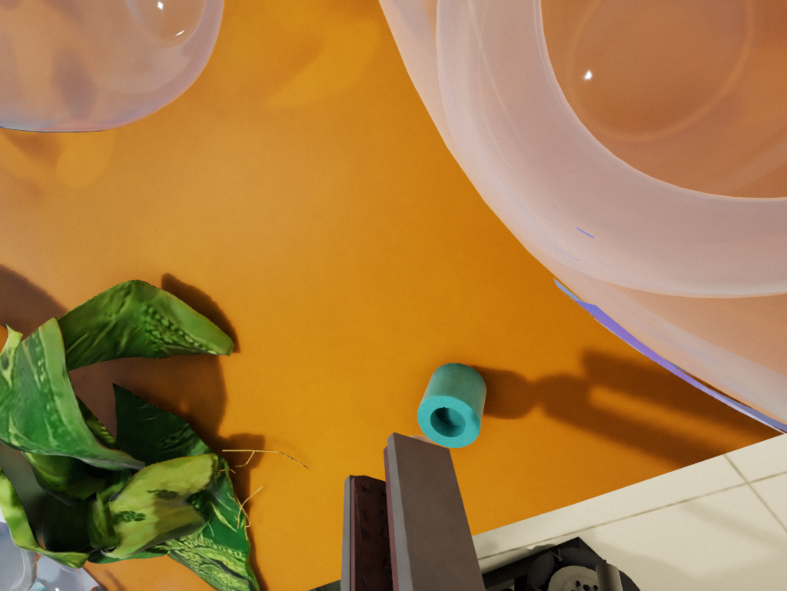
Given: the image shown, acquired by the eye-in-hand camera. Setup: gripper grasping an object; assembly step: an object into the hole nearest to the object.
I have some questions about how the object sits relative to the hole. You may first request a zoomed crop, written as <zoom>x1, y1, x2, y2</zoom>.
<zoom>370, 330, 510, 470</zoom>
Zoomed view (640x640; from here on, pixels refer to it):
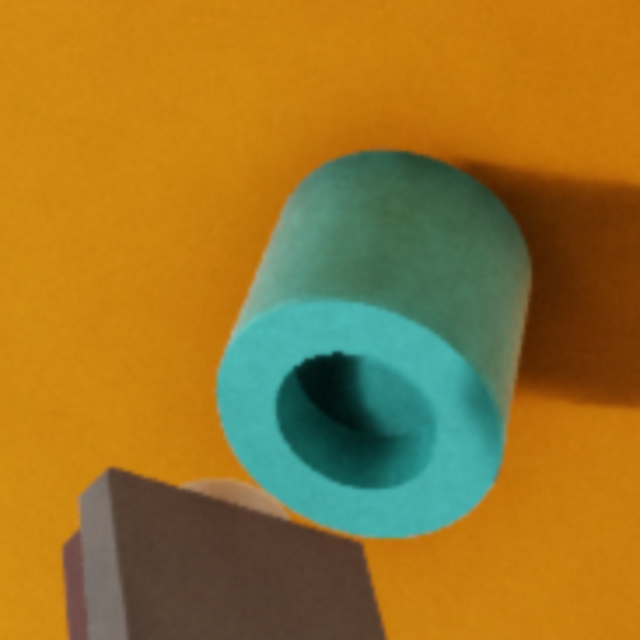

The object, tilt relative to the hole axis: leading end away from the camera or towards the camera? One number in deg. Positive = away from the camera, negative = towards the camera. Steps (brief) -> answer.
Leading end at (233, 533)
10 mm back along its center line: (196, 635)
If it were straight, that would be at (197, 636)
The difference has a component of 1.1 px towards the camera
At about 10.46 px/mm, that's 1.1 / 10.46 = 0.1 mm
Its rear end leans asin(0.1 / 10) = 1° that way, so its leading end points away from the camera
Answer: 1

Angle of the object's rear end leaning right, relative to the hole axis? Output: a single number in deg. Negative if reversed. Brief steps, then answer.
Leading end at (233, 533)
10 mm back along its center line: (196, 635)
If it were straight, that would be at (197, 636)
The difference has a component of 1.8 px left
At about 14.78 px/mm, that's 1.8 / 14.78 = 0.1 mm
Its rear end leans asin(0.1 / 10) = 1° that way, so its leading end points right
Answer: -1

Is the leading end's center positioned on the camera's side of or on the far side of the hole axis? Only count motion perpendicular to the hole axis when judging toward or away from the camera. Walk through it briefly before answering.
Leading end at (233, 533), hole at (355, 422)
Gap along the axis ≈ 21.5 mm
Pushed straight in, it lands at (296, 352)
Its miss has a component of 44.0 px towards the camera
Scale that way ≈ 9.25 px/mm
Offset = 44.0 / 9.25 = 4.8 mm
Answer: Camera's side
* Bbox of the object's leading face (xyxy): [156, 466, 312, 598]
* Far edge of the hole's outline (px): (335, 482)
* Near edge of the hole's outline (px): (375, 359)
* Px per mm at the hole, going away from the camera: 9.2
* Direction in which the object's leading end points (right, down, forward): [0.32, -0.35, 0.88]
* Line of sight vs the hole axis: 41°
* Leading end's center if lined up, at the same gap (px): (301, 612)
